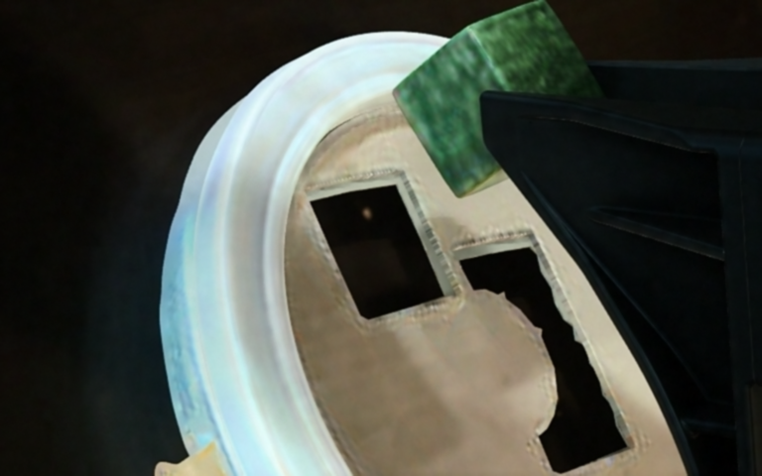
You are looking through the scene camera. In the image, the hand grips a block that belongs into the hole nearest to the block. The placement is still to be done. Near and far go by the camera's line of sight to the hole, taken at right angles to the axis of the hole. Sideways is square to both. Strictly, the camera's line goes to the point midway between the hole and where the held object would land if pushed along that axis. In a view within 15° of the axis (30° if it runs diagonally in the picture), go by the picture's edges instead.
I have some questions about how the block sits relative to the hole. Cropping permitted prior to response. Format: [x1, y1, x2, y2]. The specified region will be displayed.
[90, 6, 560, 476]
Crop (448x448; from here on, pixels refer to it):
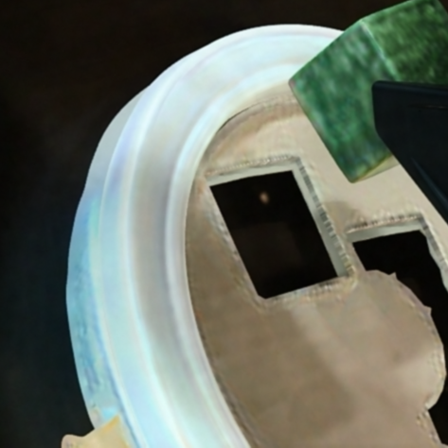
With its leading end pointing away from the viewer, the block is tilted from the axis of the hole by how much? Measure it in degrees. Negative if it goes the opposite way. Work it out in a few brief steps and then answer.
Leading end at (353,119)
20 mm back along its center line: (406,77)
If it were straight, that would be at (410,80)
The difference has a component of 1.7 px toward the viewer
At about 2.52 px/mm, that's 1.7 / 2.52 = 0.7 mm
Its back end leans asin(0.7 / 20) = 2° that way, so its leading end points away from the viewer
=> 2
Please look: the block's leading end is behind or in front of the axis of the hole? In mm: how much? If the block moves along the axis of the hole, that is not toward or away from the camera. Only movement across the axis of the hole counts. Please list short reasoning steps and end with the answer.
Leading end at (353,119), hole at (279,225)
Gap along the axis ≈ 41.1 mm
Pushed straight in, it lands at (244,193)
Its miss has a component of 11.8 px toward the viewer
Scale that way ≈ 2.6 px/mm
Offset = 11.8 / 2.6 = 4.5 mm
=> in front, 4.5 mm
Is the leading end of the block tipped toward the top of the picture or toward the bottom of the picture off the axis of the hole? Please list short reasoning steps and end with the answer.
Leading end at (353,119)
20 mm back along its center line: (406,77)
If it were straight, that would be at (410,80)
The difference has a component of 5.0 px toward the top of the picture
At about 4.33 px/mm, that's 5.0 / 4.33 = 1.2 mm
Its back end leans asin(1.2 / 20) = 3° that way, so its leading end points toward the bottom of the picture
=> down
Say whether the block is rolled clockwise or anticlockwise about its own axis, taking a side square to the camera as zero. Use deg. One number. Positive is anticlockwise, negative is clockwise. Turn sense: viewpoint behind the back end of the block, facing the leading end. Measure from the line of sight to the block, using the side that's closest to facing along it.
-10
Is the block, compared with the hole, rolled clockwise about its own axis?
no
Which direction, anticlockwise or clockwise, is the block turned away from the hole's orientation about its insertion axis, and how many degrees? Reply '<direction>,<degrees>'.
anticlockwise,6
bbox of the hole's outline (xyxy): [201, 153, 354, 301]
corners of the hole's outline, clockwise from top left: (201,174), (297,153), (354,274), (260,301)
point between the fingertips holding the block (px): (420,93)
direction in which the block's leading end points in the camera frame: [-0.59, 0.46, 0.67]
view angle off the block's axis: 51°
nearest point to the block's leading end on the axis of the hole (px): (389,152)
